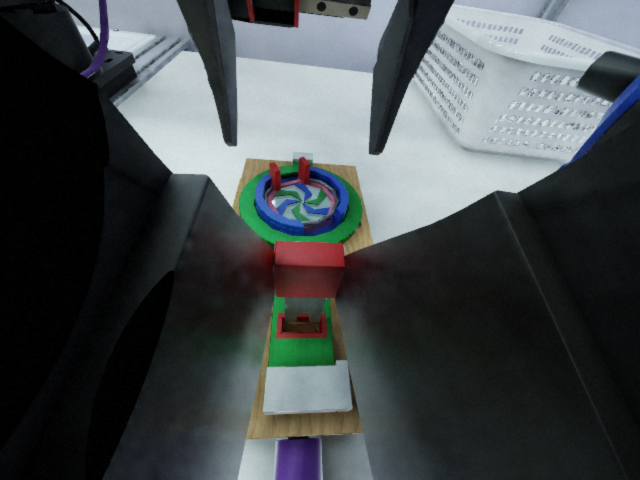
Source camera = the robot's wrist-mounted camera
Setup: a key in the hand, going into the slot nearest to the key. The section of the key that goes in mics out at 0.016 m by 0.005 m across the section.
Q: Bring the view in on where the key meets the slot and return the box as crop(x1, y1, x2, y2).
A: crop(250, 250, 350, 350)
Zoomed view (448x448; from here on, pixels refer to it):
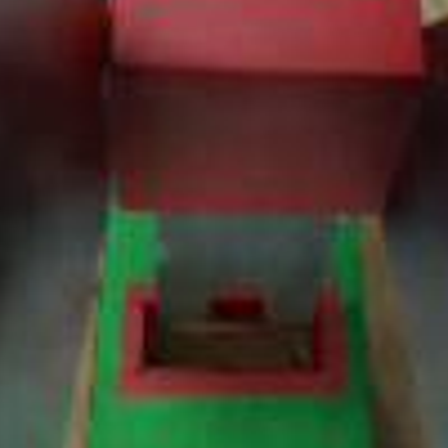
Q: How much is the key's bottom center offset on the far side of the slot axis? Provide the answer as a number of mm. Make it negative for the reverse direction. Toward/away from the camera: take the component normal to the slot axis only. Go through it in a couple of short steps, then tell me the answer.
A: Bottom at [235, 311], slot at [232, 336]
Gap along the axis ≈ 0.8 mm
Pushed straight in, it lands at [234, 313]
Its miss has a component of 22.4 px further from the camera
Scale that way ≈ 9.51 px/mm
Offset = 22.4 / 9.51 = 2.4 mm
So: 2.4
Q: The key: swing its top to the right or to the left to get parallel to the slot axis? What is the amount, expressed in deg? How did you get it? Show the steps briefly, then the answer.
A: Bottom at [235, 311]
50 mm back along its center line: [268, 30]
If it were straight, that would be at [274, 35]
The difference has a component of 6.8 px to the left
At about 14.5 px/mm, that's 6.8 / 14.5 = 0.5 mm
Its top leans asin(0.5 / 50) = 1° that way, so its bottom points to the right
So: right, 1 deg
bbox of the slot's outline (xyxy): [145, 305, 318, 368]
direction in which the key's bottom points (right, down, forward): [-0.10, 0.64, 0.76]
